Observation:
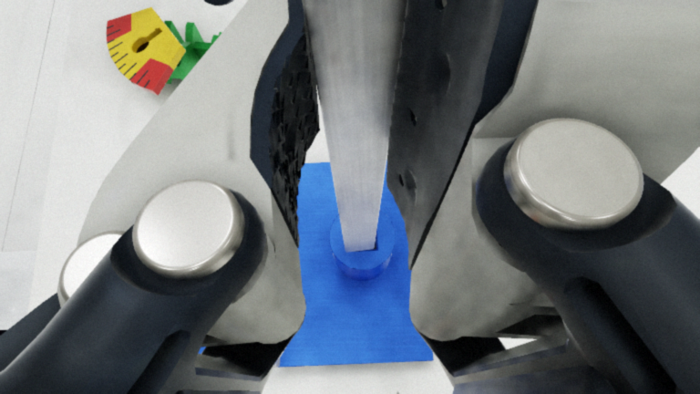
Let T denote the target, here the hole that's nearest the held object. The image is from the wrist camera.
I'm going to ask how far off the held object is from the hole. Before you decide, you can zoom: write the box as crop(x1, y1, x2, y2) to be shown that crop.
crop(310, 180, 410, 280)
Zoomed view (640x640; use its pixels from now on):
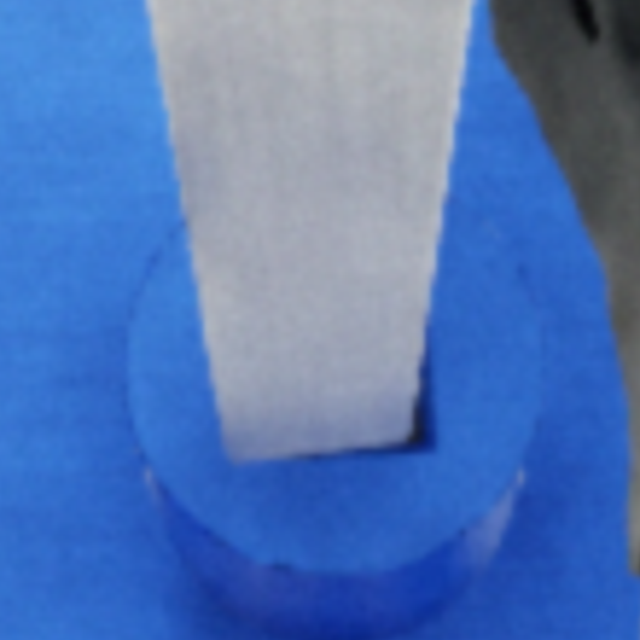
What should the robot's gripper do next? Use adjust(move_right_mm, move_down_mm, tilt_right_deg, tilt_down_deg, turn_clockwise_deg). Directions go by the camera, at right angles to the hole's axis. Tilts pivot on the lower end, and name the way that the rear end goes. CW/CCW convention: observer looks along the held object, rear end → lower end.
adjust(2.1, -5.0, 0, 0, 5)
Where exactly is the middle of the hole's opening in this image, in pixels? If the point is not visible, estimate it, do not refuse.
(334, 361)
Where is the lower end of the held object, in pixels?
(307, 365)
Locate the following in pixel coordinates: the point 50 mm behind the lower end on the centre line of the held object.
(302, 146)
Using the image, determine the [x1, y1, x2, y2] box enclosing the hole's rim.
[241, 271, 429, 454]
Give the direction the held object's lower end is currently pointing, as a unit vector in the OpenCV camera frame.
[0.03, 0.35, 0.94]
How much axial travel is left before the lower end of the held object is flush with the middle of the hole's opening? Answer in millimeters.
Hard to tell from nearly end-on: probably 15 to 37 mm. A look from the side would settle it.
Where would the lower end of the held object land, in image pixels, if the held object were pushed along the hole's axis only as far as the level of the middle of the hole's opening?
(309, 420)
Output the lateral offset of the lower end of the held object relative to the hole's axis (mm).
5.5 mm
